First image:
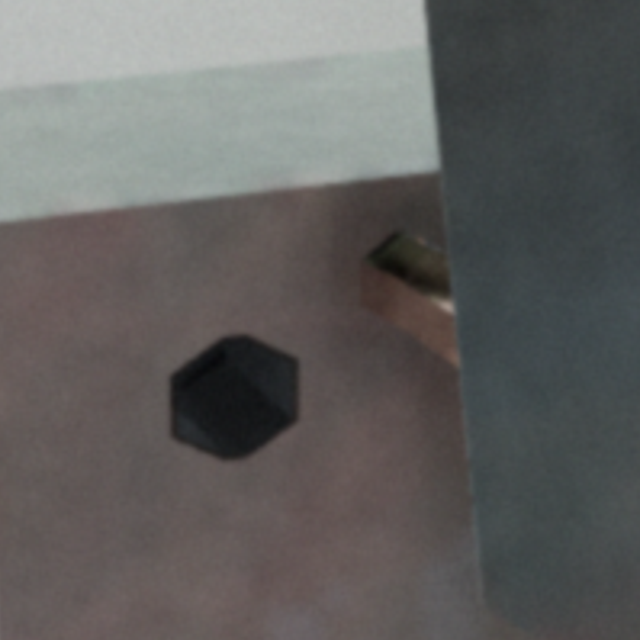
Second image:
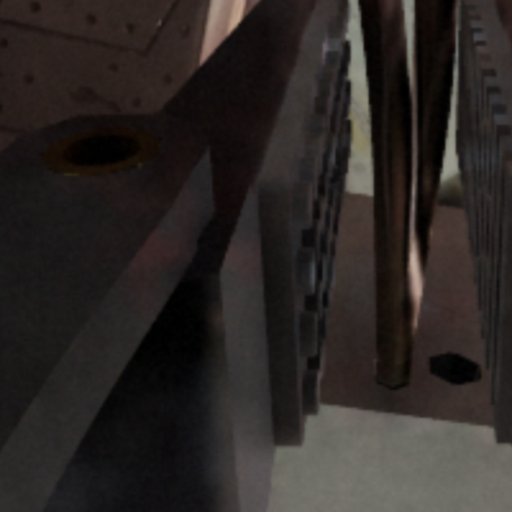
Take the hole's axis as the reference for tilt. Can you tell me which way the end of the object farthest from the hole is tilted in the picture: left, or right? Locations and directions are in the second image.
Left
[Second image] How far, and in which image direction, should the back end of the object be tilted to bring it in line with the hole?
7° to the right
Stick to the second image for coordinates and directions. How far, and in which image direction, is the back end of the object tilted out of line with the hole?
7° to the left
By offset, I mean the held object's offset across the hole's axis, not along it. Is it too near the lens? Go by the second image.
Yes
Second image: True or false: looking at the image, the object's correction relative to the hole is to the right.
True
